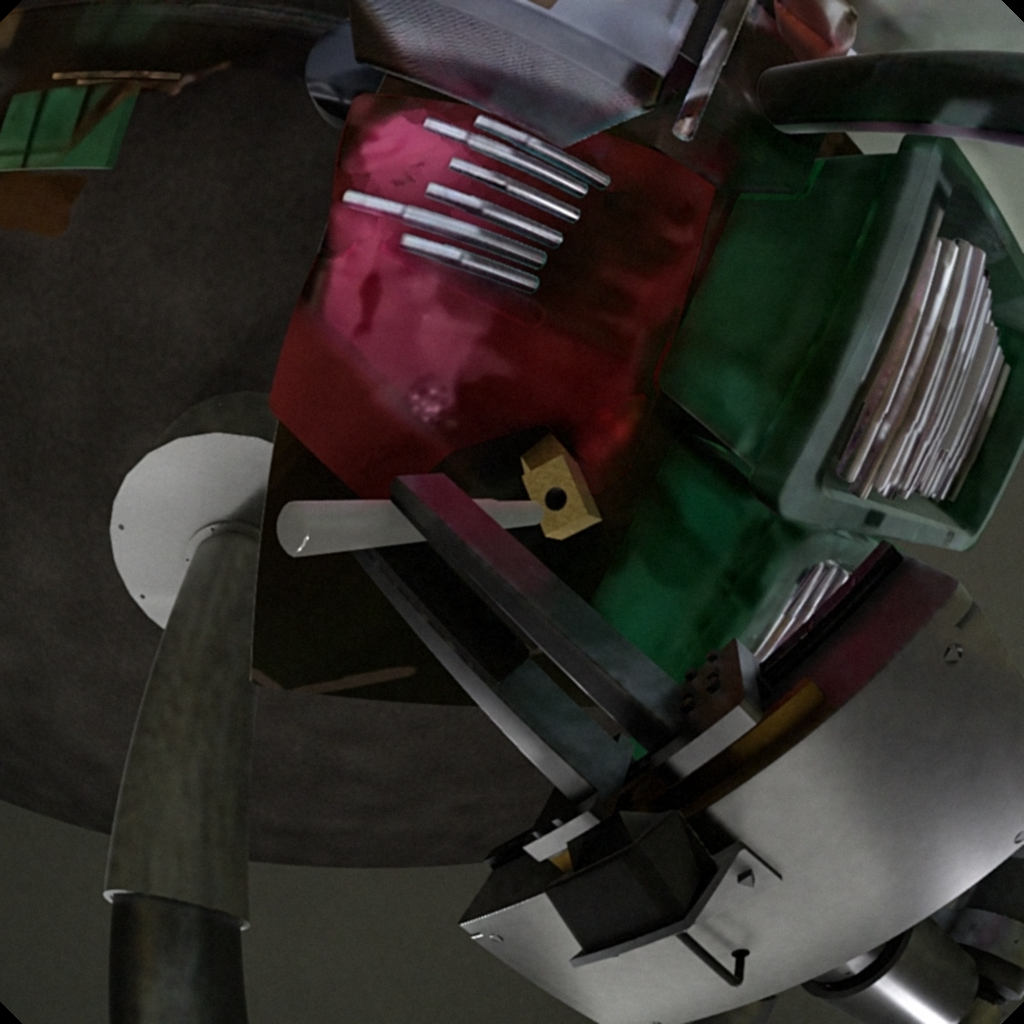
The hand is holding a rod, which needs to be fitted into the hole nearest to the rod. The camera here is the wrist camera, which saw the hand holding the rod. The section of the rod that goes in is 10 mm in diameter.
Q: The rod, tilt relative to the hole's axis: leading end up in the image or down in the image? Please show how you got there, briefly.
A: Leading end at [534, 512]
50 mm back along its center line: [472, 517]
If it were straight, that would be at [472, 494]
The difference has a component of 21.0 px down in the image
At about 3.04 px/mm, that's 21.0 / 3.04 = 6.9 mm
Its rear end leans asin(6.9 / 50) = 8° that way, so its leading end points up in the image
=> up
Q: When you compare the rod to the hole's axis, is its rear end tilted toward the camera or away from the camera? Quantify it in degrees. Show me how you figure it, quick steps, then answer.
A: Leading end at [534, 512]
50 mm back along its center line: [472, 517]
If it were straight, that would be at [472, 494]
The difference has a component of 6.6 px toward the camera
At about 2.58 px/mm, that's 6.6 / 2.58 = 2.6 mm
Its rear end leans asin(2.6 / 50) = 3° that way, so its leading end points away from the camera
=> toward, 3 degrees
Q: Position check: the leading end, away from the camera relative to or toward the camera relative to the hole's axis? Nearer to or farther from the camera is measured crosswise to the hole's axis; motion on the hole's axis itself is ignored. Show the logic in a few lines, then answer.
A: Leading end at [534, 512], hole at [555, 499]
Gap along the axis ≈ 25.9 mm
Pushed straight in, it lands at [556, 519]
Its miss has a component of 7.6 px toward the camera
Scale that way ≈ 1.97 px/mm
Offset = 7.6 / 1.97 = 3.9 mm
=> toward
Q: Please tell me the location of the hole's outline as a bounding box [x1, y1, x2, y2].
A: [545, 487, 566, 510]
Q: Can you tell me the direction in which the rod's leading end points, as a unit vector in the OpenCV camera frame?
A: [0.44, -0.03, 0.90]
